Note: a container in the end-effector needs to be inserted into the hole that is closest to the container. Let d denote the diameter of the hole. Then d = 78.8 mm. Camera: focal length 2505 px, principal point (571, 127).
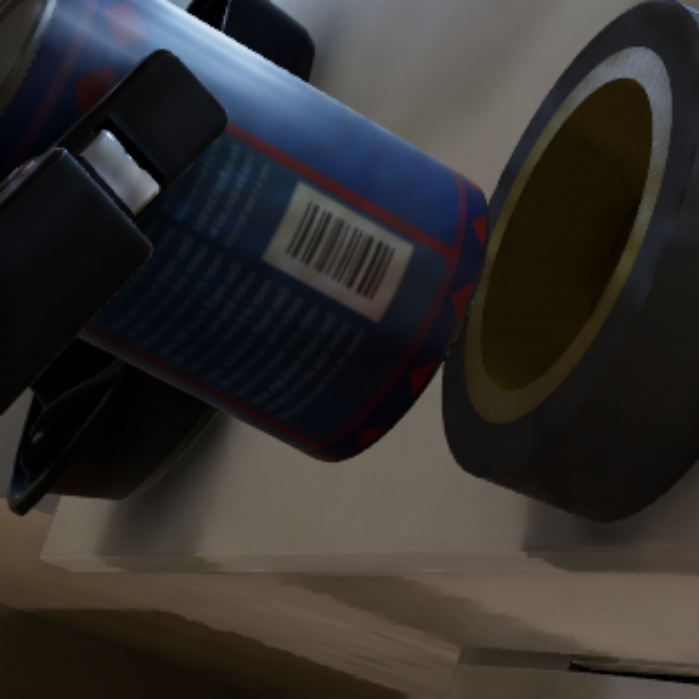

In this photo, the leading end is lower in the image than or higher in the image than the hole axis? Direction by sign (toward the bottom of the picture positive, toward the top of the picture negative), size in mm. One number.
+33.8
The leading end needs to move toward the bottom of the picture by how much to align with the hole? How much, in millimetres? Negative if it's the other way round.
-33.8
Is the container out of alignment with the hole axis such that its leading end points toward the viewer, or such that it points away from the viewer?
Away
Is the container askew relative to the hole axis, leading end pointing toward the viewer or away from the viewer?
Away
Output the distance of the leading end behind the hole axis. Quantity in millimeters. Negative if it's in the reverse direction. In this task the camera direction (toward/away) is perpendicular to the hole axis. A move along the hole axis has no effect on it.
+4.0
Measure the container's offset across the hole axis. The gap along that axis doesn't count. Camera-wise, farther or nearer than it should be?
Farther
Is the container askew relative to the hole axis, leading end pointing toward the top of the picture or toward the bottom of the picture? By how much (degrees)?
Down, 6°
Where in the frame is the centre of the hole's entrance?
(563, 232)
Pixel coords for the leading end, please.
(395, 319)
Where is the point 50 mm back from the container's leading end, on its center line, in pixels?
(214, 219)
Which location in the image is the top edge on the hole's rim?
(628, 77)
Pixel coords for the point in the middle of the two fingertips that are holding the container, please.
(141, 107)
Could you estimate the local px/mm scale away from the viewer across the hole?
1.5
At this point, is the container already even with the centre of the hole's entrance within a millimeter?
No
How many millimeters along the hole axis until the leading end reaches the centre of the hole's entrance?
28.3 mm
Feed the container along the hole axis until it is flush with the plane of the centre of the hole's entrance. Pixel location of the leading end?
(502, 363)
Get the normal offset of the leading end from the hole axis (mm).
34.0 mm
